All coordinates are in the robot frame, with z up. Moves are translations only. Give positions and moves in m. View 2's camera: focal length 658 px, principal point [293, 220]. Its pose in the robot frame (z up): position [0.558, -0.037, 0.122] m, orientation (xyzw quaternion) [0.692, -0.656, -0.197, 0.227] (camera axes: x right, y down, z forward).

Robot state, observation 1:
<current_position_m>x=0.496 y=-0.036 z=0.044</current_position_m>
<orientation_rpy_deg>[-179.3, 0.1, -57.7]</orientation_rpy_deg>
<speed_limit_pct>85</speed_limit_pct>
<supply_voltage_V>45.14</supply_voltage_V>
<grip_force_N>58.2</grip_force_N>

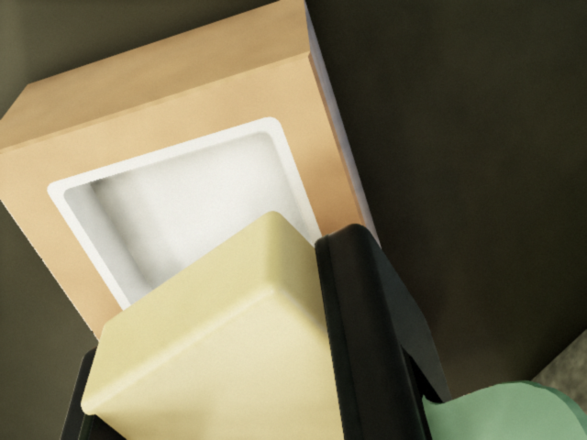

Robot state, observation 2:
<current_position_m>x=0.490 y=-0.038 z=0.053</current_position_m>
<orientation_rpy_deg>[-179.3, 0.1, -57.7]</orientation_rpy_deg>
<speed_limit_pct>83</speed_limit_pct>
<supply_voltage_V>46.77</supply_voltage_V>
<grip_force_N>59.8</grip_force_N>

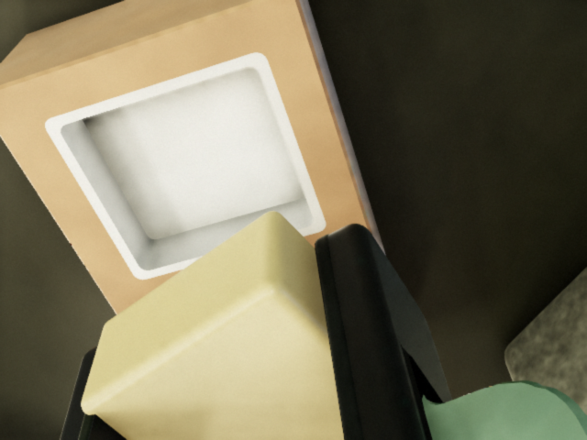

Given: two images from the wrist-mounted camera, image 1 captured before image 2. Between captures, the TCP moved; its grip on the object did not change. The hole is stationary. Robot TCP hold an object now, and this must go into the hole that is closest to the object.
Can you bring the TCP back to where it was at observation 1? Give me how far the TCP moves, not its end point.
x=0.006 y=0.002 z=-0.009
